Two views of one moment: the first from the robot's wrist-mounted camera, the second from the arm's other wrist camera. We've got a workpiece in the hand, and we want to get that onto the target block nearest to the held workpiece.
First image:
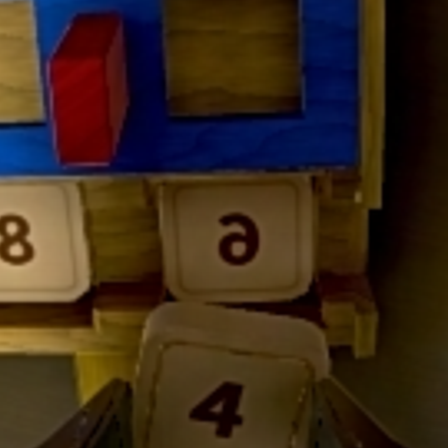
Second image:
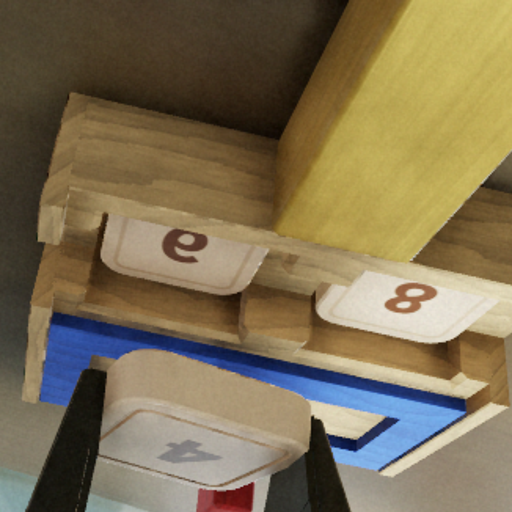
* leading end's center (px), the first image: x=225, y=381
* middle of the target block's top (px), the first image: x=237, y=239
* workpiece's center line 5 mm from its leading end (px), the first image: x=225, y=400
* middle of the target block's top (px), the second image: x=184, y=246
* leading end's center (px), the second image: x=188, y=402
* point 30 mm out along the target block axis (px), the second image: x=161, y=404
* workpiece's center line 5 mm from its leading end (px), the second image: x=184, y=435
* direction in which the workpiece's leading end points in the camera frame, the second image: [0.16, -0.87, 0.47]
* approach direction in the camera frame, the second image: [0.16, -0.86, 0.48]
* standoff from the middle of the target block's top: 32.4 mm
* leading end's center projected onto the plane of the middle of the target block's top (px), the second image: x=211, y=222
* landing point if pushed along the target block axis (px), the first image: x=224, y=278

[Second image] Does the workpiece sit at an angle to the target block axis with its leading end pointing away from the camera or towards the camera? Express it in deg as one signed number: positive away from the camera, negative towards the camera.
-1

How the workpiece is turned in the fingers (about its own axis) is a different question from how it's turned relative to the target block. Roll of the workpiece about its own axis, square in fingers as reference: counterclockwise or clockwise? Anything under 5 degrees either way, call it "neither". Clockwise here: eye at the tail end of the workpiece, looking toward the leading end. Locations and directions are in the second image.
clockwise

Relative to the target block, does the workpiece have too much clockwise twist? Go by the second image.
Yes.

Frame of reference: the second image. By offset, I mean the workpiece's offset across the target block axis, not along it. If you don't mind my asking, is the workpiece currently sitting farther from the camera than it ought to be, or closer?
closer

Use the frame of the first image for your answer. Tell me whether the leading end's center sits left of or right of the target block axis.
left

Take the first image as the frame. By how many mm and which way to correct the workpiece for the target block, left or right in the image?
2.6 mm right
